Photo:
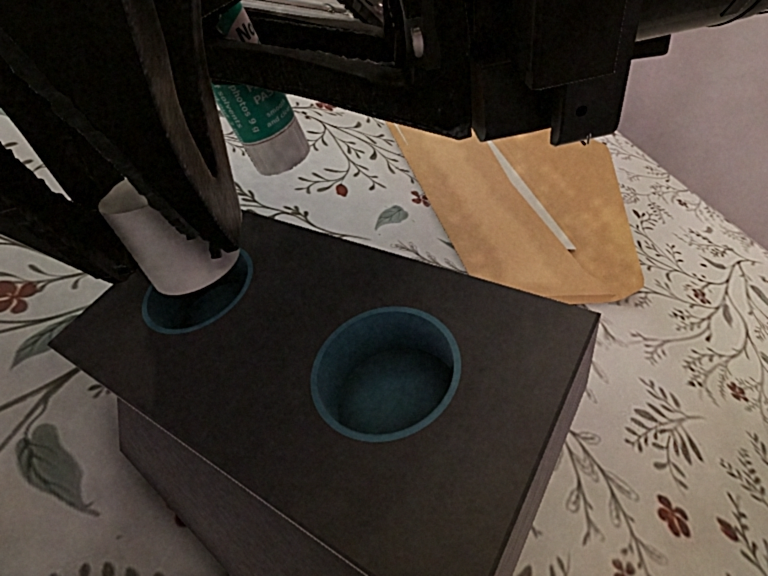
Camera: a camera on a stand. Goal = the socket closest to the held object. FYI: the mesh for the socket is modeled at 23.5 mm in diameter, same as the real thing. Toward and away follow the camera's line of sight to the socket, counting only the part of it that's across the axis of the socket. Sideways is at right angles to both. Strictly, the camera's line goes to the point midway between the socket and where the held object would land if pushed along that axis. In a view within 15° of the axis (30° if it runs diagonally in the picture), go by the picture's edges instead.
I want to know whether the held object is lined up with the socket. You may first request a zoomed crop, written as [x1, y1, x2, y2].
[100, 150, 320, 370]
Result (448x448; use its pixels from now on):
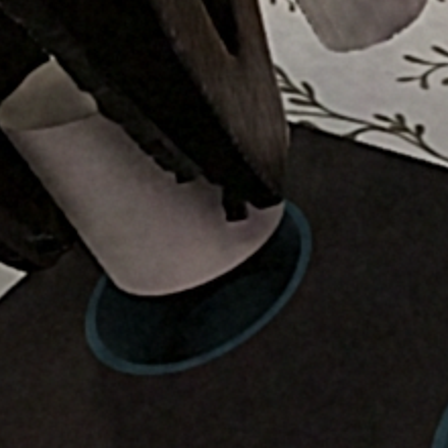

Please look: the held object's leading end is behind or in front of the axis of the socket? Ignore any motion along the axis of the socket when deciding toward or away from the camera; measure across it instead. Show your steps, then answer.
Leading end at [198, 234], socket at [198, 276]
Gap along the axis ≈ 1.9 mm
Pushed straight in, it lands at [207, 245]
Its miss has a component of 20.0 px away from the viewer
Scale that way ≈ 5.54 px/mm
Offset = 20.0 / 5.54 = 3.6 mm
Answer: behind

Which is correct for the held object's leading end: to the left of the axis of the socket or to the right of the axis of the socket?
right

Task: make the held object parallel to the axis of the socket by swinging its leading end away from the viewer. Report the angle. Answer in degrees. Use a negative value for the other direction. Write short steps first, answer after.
If it were straight, the held object would be seen about 55° from end-on
It's seen about 62° from end-on
Its back end leans 62 - 55 = 7° away from the viewer, so its leading end points toward the viewer
Answer: 7

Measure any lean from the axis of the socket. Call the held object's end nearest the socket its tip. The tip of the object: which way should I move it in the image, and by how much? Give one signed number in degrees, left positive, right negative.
-4°

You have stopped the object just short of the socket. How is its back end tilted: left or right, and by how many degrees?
Right, 4°
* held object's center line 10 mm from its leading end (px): [152, 160]
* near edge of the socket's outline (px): [241, 333]
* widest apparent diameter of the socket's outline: 229 px
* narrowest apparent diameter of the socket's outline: 133 px
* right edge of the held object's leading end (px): [278, 189]
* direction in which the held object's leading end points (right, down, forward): [0.23, 0.73, 0.64]
